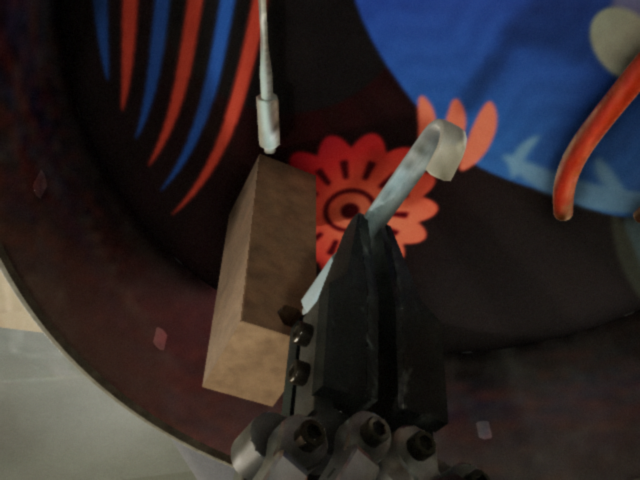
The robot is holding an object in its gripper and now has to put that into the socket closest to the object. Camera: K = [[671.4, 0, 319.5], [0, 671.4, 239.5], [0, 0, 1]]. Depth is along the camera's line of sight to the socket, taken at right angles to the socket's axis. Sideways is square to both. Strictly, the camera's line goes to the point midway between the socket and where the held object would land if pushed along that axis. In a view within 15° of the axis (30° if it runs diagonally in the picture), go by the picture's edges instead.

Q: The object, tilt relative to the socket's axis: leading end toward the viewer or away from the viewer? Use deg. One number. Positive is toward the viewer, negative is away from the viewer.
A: 1
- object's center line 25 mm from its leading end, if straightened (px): (346, 257)
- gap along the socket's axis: 8.8 mm
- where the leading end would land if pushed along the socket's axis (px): (295, 332)
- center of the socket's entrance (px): (291, 316)
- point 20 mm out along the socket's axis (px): (319, 274)
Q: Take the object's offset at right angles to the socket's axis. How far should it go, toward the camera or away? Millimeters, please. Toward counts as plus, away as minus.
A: -4.9 mm
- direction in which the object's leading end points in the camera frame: [-0.46, 0.68, 0.57]
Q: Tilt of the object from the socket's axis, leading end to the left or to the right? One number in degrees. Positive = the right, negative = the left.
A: -1
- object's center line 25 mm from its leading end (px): (348, 258)
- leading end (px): (307, 314)
